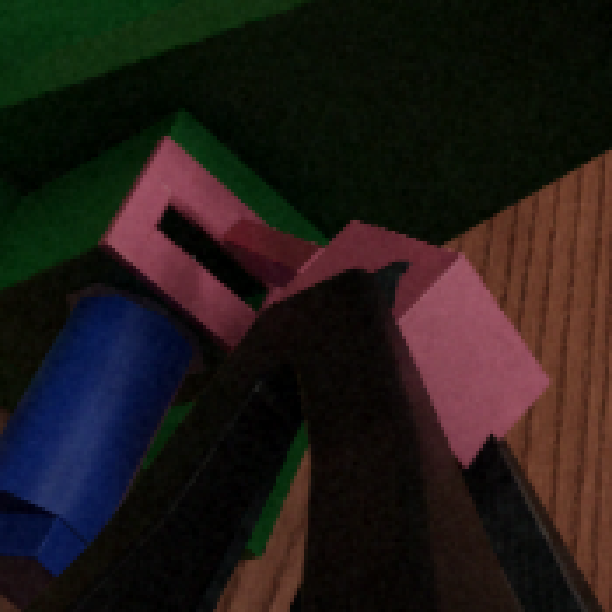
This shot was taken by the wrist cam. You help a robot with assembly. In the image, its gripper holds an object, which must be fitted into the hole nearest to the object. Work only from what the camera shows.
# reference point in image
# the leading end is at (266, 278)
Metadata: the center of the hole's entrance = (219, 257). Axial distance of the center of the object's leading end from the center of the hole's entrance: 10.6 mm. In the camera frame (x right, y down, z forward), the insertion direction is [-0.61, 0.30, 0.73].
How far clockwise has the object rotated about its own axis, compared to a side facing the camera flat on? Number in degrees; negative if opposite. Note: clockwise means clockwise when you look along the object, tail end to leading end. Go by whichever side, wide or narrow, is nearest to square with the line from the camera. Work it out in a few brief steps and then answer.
Across its leading end, its midline runs from (256, 288) to (275, 269)
Square to the camera, that would run from (260, 291) to (271, 265)
So it's rolled about 25° clockwise
=> 25

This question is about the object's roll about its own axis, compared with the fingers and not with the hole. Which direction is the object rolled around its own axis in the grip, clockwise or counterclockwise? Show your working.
Across its leading end, its midline runs from (256, 288) to (275, 269)
Square in the fingers, that would run from (257, 289) to (274, 267)
So it's rolled about 7° clockwise
=> Clockwise

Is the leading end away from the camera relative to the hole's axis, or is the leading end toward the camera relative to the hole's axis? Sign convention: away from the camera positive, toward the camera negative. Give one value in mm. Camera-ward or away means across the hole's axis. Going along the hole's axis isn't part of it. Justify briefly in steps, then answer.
Leading end at (266, 278), hole at (219, 257)
Gap along the axis ≈ 10.6 mm
Pushed straight in, it lands at (219, 295)
Its miss has a component of 13.2 px toward the camera
Scale that way ≈ 5.53 px/mm
Offset = 13.2 / 5.53 = 2.4 mm
=> -2.4

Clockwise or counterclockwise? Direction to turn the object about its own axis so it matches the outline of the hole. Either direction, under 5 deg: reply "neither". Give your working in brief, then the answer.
Across its leading end, its midline runs from (256, 288) to (275, 269)
Matched to the hole, that would run from (257, 289) to (274, 267)
So it's rolled about 7° clockwise
=> Counterclockwise

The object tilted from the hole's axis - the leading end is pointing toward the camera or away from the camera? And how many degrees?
Away, 18 deg

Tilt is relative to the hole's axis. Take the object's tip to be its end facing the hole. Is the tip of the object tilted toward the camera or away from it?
away

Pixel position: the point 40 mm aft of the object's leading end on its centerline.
(439, 354)
